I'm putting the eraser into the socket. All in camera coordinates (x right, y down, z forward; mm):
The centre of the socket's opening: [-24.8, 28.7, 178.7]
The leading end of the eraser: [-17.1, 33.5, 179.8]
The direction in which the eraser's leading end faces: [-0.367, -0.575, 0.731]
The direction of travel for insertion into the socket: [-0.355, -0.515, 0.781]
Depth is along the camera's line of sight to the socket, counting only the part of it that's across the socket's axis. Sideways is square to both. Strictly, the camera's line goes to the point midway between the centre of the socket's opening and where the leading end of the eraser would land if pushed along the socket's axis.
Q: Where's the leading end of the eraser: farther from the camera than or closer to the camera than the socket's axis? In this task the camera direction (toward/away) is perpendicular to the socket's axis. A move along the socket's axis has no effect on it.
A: farther

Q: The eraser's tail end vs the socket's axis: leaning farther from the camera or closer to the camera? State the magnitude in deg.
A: farther, 5°

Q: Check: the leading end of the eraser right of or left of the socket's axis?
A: right
